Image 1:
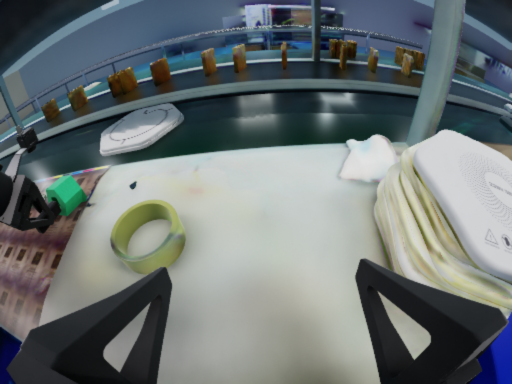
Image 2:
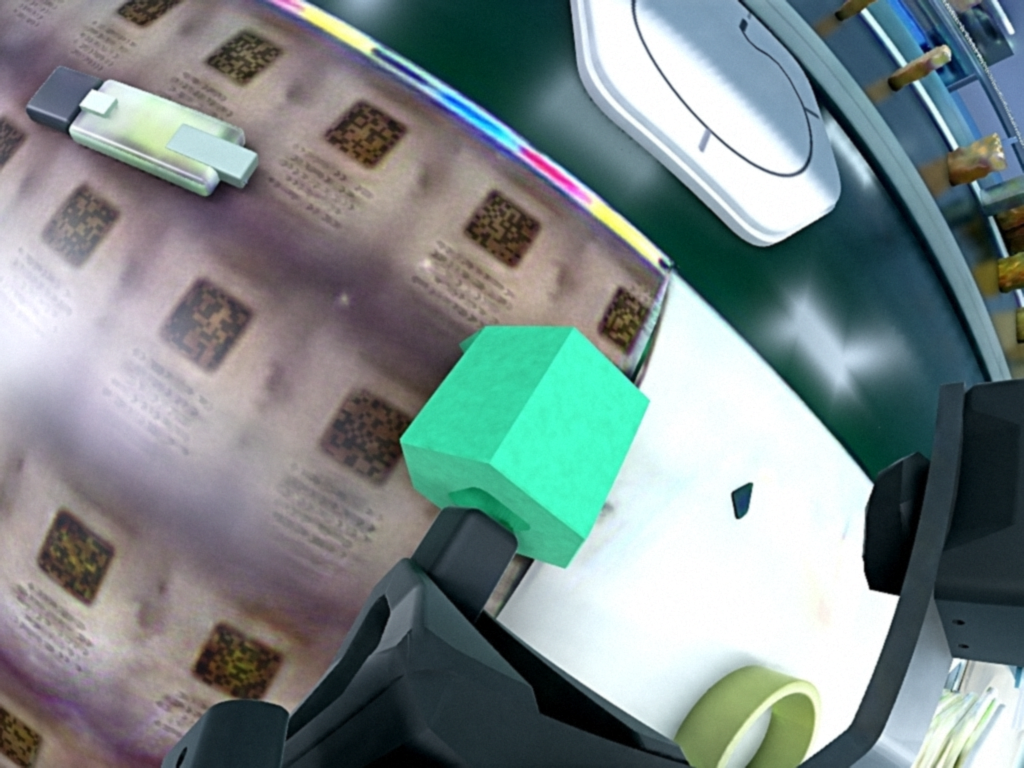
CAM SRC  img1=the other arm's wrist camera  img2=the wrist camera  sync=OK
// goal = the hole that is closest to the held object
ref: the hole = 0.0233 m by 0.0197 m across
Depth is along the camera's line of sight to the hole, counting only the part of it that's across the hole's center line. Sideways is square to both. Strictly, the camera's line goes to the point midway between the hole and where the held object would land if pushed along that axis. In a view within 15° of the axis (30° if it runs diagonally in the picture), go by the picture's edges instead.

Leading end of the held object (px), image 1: (57, 205)
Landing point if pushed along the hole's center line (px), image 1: (57, 204)
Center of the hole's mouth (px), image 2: (487, 511)

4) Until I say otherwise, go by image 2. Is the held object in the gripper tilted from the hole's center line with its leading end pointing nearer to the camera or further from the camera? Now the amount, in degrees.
5° nearer

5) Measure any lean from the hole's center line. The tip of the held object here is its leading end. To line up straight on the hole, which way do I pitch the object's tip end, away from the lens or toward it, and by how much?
Away from the lens, 5°
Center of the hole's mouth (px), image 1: (56, 202)
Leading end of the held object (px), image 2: (484, 519)

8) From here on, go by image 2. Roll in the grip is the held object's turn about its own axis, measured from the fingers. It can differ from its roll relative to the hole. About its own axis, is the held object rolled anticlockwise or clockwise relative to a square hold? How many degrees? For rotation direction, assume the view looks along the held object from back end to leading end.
1° anticlockwise
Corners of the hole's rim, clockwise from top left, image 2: (443, 494), (478, 485), (536, 529), (494, 532)

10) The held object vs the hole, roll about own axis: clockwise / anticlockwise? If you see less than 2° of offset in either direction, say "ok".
Clockwise
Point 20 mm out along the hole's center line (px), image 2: (449, 572)
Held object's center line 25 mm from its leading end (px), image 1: (48, 215)

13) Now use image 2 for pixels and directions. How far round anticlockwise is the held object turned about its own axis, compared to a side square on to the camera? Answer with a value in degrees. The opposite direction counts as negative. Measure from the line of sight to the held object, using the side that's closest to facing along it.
-25

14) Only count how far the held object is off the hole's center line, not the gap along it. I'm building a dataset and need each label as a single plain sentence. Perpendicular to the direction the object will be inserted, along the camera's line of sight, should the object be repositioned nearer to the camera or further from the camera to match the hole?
It should be repositioned nearer to the camera.

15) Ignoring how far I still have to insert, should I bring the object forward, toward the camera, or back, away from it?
I should bring it forward.
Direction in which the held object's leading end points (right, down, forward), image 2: [0.48, -0.75, 0.45]
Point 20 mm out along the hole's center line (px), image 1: (48, 209)
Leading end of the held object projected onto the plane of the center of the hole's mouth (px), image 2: (486, 515)
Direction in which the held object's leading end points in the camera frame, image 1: [0.06, -0.61, 0.79]

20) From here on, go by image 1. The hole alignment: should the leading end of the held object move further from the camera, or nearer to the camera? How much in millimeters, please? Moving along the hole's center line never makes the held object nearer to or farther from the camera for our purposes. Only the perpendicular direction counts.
0.3 mm further

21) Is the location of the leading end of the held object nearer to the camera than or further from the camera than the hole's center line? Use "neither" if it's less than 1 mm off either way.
neither
